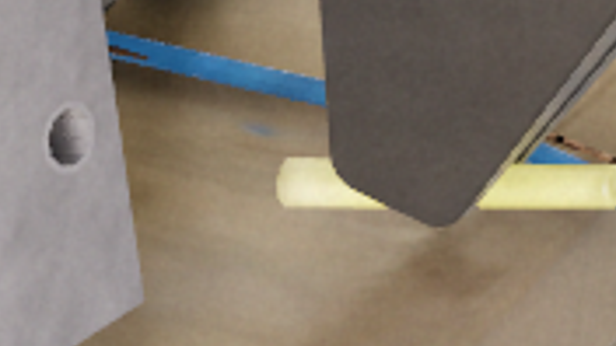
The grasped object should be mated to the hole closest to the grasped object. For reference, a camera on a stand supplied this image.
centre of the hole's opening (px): (69, 137)
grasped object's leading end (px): (290, 181)
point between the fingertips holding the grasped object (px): (423, 193)
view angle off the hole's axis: 52 deg
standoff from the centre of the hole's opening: 17.0 mm
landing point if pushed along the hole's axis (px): (114, 176)

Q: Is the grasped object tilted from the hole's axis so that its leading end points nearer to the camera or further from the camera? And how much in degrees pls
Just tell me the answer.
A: 0 deg

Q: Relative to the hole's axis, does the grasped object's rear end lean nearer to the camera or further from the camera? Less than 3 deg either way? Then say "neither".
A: neither

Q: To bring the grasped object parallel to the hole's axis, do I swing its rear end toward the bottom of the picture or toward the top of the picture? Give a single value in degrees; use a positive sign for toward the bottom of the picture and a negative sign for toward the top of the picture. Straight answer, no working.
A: 1

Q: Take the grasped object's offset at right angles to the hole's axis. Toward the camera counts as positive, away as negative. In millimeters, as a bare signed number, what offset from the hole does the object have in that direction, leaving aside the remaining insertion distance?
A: -6.2

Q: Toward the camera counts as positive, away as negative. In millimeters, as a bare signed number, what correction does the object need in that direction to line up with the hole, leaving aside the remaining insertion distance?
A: 6.2
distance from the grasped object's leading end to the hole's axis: 6.9 mm
